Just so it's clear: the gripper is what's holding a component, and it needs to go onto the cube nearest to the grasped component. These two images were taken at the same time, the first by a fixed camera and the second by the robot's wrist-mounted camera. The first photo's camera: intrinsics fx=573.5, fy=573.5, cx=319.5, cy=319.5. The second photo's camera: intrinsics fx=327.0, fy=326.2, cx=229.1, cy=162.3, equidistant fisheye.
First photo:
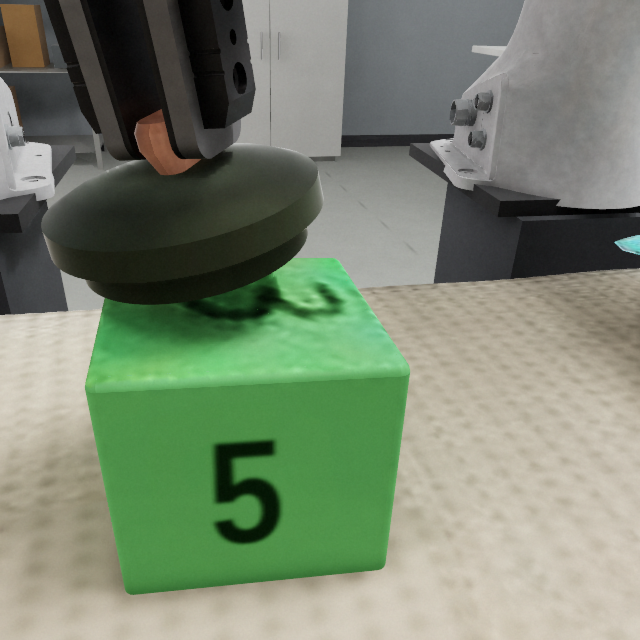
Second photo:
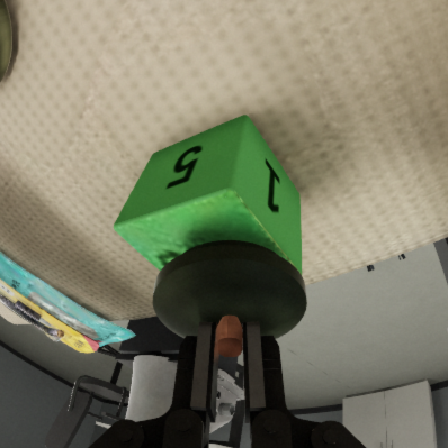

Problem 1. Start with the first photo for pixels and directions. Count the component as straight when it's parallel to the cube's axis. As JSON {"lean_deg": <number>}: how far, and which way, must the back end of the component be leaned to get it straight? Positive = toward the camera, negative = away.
{"lean_deg": -3}
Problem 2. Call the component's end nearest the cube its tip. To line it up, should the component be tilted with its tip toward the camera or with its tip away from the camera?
Tilt it 3° with its tip toward the camera.
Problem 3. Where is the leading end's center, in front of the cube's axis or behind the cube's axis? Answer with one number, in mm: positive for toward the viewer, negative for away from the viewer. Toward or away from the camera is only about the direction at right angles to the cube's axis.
-9.3
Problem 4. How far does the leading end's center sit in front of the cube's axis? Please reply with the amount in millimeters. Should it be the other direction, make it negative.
-9.3
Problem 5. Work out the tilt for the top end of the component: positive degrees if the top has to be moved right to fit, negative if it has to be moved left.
+10°
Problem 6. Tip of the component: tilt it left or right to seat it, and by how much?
Left by 10°
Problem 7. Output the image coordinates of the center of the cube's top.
[239, 302]
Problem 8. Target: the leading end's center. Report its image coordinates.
[198, 245]
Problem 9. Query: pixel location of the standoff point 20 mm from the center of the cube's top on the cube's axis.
[236, 227]
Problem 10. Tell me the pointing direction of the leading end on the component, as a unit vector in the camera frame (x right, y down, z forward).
[0.13, 0.83, 0.54]
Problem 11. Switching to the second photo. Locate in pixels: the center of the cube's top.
[206, 257]
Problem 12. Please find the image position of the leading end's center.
[230, 285]
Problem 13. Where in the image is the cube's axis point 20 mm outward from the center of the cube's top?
[198, 292]
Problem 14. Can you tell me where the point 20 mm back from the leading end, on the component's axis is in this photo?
[229, 321]
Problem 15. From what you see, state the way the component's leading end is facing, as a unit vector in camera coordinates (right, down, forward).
[0.02, -0.48, 0.88]
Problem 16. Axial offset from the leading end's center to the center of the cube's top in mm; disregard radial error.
12.2 mm
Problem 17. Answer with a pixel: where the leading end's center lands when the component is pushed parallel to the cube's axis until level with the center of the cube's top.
[233, 264]
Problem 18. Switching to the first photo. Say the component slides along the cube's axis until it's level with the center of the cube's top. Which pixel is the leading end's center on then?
[201, 288]
